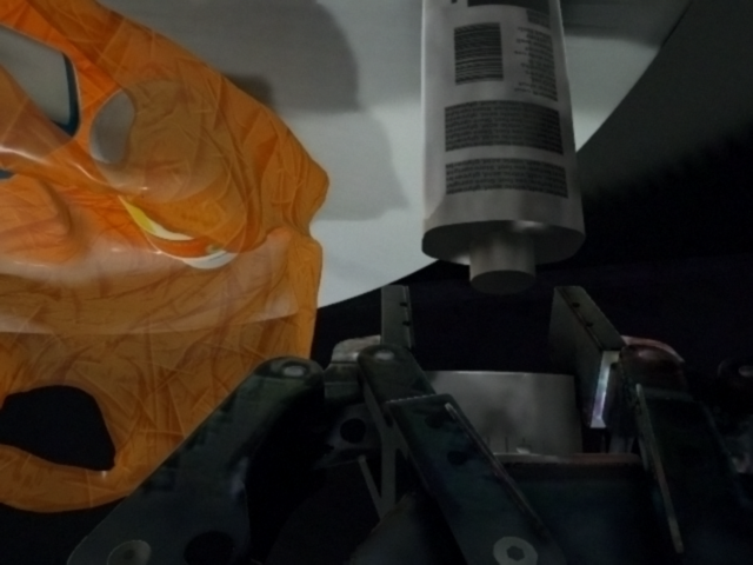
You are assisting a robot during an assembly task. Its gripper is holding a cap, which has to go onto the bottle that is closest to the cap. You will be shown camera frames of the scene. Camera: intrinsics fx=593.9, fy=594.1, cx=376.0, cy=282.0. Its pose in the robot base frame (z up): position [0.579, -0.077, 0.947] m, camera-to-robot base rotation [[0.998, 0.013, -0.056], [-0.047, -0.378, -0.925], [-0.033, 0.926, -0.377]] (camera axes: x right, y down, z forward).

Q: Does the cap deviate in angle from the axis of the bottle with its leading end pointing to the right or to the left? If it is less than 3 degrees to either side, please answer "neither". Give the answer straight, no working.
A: neither
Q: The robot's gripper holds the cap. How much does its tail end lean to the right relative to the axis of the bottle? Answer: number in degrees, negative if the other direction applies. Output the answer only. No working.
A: -1
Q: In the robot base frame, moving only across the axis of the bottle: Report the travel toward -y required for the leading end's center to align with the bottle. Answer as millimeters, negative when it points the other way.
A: -0.6
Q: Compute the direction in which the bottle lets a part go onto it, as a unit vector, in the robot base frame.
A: [0.00, 0.00, -1.00]
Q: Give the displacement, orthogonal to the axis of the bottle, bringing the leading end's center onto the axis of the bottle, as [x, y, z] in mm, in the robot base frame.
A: [5.8, 0.6, 0.0]
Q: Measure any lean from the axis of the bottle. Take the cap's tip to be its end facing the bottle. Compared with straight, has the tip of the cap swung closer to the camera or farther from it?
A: closer
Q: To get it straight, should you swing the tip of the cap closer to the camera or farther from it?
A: farther
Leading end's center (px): [485, 377]
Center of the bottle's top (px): [503, 282]
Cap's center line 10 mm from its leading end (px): [486, 415]
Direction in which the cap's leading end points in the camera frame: [0.02, -0.96, 0.26]
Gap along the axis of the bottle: 26.9 mm
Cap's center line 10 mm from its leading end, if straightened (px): [486, 415]
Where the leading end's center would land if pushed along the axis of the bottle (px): [482, 283]
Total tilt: 7 degrees
